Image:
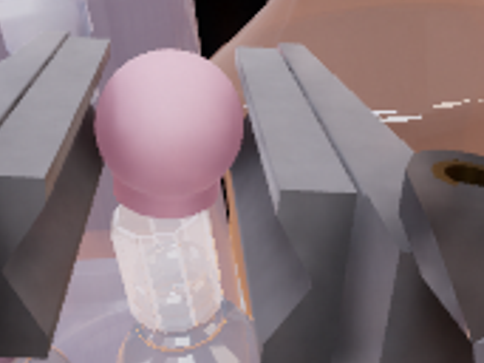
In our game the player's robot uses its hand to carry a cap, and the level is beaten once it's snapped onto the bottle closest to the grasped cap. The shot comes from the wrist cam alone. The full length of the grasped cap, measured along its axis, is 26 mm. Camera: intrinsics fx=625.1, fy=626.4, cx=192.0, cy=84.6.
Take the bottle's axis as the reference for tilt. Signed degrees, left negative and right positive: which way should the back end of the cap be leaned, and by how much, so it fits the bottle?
-12.7°

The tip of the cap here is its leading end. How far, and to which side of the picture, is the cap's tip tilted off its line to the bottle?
12.7° to the left

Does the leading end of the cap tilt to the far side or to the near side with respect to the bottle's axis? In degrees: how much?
3.5° to the far side
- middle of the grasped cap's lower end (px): (166,187)
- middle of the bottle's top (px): (158,209)
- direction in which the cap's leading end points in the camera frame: [-0.06, 0.91, 0.41]
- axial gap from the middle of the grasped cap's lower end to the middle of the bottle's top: 4 mm
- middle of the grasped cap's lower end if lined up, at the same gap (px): (154,189)
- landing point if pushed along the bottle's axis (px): (170,207)
